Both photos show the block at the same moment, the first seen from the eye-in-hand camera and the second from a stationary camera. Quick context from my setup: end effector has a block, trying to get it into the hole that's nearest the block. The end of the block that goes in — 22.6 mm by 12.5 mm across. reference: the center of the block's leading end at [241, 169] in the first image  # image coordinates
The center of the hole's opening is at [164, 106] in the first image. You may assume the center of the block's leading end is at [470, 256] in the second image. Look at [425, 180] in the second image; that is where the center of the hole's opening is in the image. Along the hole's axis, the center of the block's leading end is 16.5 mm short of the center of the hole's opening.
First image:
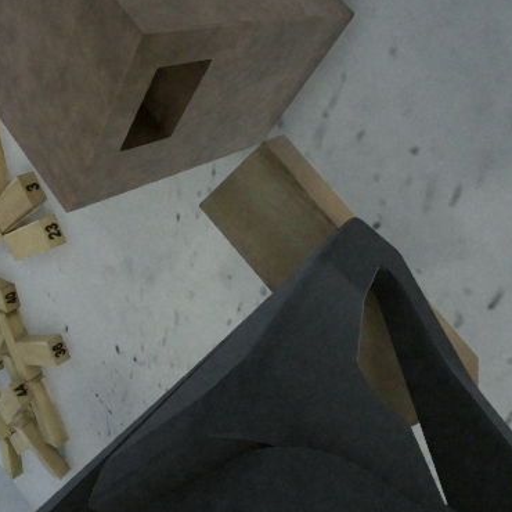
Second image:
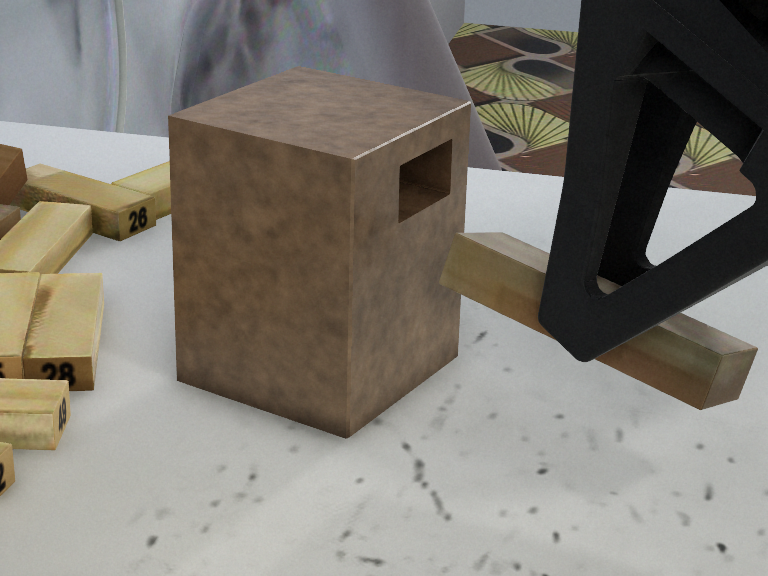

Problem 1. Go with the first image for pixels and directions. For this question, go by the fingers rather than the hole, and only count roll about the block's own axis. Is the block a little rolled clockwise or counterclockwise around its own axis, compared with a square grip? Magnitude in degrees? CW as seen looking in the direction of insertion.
Clockwise, 6°

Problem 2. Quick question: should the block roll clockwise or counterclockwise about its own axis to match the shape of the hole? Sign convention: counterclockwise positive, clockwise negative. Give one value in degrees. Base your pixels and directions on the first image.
17

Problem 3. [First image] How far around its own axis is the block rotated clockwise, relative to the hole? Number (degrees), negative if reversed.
17

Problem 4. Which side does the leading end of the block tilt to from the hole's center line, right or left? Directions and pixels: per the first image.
Left

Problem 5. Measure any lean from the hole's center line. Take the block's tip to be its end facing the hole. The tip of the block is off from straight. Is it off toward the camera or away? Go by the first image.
toward

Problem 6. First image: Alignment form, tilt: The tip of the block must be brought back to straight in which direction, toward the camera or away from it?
The tip must be brought back 9° away from the camera.

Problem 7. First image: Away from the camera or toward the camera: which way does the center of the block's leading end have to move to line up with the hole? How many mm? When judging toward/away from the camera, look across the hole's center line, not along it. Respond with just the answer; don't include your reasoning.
Toward, 14 mm

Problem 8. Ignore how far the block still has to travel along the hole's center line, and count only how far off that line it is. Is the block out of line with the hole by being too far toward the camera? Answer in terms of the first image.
No

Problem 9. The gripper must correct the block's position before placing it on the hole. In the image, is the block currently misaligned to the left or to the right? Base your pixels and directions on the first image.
To the right

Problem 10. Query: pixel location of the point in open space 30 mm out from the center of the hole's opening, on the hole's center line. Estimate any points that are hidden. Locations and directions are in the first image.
[253, 217]

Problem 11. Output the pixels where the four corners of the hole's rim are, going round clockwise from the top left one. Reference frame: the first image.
[157, 67], [213, 58], [170, 137], [118, 152]

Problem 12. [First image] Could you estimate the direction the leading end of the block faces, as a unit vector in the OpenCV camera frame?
[-0.65, -0.76, 0.05]

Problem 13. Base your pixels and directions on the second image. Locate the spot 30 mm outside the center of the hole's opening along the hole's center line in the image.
[540, 207]

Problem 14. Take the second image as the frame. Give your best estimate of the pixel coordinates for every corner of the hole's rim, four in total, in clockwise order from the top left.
[399, 165], [452, 138], [450, 194], [397, 224]

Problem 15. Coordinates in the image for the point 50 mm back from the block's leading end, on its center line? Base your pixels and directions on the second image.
[660, 344]

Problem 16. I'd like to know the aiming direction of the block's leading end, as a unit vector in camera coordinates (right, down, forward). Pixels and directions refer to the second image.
[-0.78, -0.39, 0.49]

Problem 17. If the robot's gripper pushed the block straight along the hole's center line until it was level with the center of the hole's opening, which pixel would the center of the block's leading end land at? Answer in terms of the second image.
[409, 240]

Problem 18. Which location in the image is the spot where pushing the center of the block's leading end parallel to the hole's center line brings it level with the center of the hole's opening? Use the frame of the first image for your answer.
[198, 116]
